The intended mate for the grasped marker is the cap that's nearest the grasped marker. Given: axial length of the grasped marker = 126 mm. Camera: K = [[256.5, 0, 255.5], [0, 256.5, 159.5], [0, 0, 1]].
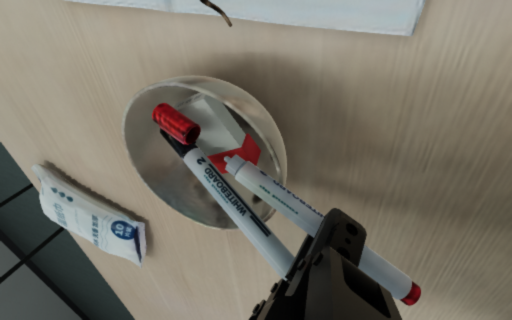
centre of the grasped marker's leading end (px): [224, 157]
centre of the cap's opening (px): [193, 135]
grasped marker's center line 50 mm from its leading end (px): [292, 207]
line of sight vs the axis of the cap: 59°
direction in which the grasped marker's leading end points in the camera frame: [-0.80, -0.58, 0.17]
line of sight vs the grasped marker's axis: 74°
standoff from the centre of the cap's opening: 26.7 mm
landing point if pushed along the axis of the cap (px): [192, 135]
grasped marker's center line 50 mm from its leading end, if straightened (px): [294, 205]
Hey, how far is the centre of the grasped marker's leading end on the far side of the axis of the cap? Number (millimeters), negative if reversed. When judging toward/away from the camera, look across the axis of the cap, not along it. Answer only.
-0.6
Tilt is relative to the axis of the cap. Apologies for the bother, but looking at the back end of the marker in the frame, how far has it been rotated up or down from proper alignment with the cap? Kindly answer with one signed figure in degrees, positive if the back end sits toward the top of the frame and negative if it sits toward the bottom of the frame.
-2°
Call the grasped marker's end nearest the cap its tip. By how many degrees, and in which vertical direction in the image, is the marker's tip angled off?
2° up
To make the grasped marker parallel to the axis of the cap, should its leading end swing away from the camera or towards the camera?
away
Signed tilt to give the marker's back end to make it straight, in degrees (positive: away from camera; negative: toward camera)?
-7°
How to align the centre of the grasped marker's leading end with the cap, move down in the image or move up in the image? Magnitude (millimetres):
up, 0.3 mm
